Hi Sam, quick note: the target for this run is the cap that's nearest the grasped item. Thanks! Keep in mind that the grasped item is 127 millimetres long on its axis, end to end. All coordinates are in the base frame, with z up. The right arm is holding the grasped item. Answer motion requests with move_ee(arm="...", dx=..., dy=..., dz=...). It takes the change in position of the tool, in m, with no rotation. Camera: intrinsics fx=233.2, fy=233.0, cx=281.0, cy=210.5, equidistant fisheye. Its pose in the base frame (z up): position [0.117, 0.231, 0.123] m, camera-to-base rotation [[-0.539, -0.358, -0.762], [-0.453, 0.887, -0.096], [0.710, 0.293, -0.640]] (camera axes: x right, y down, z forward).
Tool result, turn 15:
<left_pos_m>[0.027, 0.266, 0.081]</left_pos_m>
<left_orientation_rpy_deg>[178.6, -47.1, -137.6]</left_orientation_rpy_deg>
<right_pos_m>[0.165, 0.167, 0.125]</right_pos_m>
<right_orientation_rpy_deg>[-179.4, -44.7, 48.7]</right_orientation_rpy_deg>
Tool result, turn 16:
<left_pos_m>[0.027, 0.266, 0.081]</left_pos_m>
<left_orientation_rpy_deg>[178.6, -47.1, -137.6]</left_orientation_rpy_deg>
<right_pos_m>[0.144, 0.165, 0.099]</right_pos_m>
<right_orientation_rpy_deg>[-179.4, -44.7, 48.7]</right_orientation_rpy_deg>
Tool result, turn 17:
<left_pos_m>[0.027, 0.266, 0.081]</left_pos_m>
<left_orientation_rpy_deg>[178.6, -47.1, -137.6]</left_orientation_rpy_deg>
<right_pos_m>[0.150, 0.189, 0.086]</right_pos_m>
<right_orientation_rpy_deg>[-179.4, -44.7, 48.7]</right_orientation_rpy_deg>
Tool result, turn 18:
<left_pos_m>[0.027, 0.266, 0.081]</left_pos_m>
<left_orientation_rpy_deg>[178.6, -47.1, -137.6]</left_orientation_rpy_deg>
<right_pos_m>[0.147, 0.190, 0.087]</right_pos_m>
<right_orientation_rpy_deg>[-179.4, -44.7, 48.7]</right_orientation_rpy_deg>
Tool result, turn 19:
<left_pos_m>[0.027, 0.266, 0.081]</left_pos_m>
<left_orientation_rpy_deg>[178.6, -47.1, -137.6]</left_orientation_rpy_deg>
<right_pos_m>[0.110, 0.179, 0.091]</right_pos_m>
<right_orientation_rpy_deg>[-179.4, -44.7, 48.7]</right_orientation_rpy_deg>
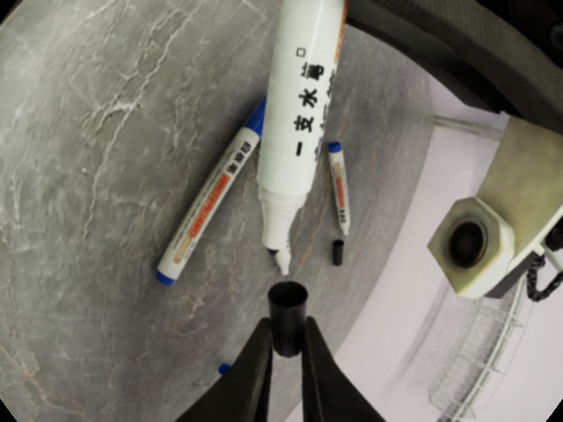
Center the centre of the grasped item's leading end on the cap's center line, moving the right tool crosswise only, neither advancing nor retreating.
move_ee(arm="right", dx=-0.003, dy=-0.002, dz=0.003)
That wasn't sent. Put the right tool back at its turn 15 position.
move_ee(arm="right", dx=0.055, dy=-0.012, dz=0.034)
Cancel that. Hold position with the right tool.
move_ee(arm="right", dx=0.000, dy=0.000, dz=0.000)
